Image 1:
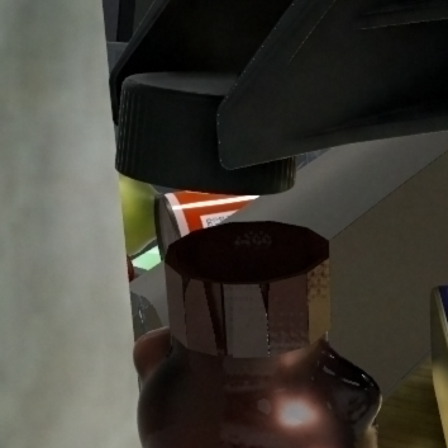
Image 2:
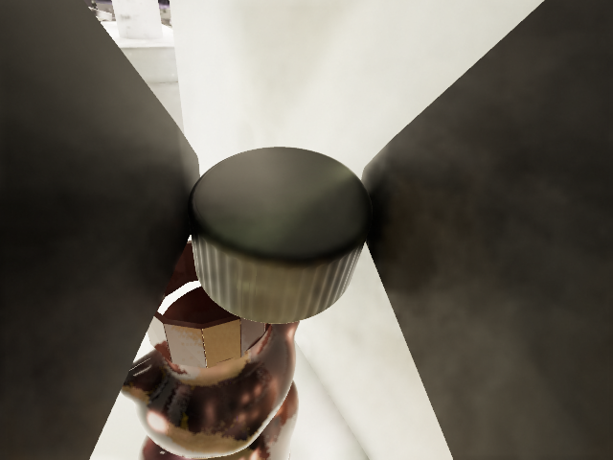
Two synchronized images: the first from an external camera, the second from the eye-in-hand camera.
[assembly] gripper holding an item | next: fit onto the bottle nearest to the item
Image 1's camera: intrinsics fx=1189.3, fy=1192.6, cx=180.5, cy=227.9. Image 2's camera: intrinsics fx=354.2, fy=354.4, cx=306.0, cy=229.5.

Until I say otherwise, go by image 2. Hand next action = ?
Swing the item's rear end 11 deg away from the camera, pivoting on its lower end. Shift the item 18 mm left and 4 mm away from the camera. Then slide it straight on.

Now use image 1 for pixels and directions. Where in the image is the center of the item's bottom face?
(203,177)

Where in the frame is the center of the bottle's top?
(247,250)

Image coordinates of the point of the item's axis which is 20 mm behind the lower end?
(212,83)

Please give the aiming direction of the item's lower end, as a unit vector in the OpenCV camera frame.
[-0.09, 0.96, 0.26]

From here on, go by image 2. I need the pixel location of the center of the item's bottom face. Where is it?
(277,253)

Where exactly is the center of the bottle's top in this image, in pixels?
(206,276)

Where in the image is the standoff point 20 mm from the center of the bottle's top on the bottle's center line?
(200,212)

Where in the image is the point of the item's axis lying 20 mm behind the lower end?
(282,191)

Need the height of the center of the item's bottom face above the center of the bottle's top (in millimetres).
11 mm

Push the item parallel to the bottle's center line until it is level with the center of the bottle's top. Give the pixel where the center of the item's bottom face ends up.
(275,284)

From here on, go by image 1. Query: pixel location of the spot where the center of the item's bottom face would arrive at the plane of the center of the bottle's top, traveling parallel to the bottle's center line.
(206,224)

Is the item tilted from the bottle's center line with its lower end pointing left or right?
Left

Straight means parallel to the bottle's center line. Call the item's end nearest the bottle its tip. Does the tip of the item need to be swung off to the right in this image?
Yes.
